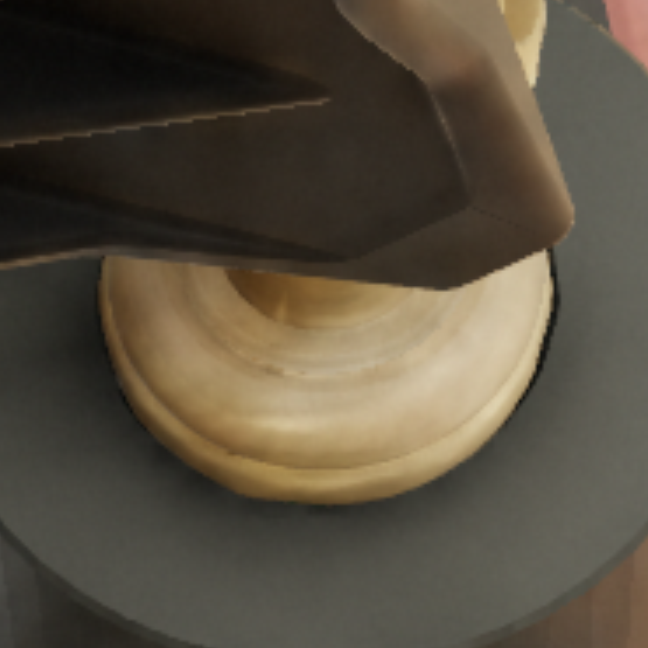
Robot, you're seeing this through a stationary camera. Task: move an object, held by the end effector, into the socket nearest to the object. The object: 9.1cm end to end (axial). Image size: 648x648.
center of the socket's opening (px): [326, 290]
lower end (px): [324, 301]
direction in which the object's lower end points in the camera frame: [0.00, 0.39, 0.92]
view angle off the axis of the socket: 27°
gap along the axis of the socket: 1.5 mm
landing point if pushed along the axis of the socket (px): [324, 311]

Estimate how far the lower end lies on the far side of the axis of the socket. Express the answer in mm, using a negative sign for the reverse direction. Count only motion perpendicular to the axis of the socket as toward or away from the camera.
-1.6

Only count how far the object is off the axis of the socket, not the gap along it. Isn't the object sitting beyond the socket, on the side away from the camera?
No

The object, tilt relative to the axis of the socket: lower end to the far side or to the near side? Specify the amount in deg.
far side, 5°

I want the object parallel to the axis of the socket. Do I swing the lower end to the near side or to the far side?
near side

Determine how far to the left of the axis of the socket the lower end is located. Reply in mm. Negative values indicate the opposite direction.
+0.1
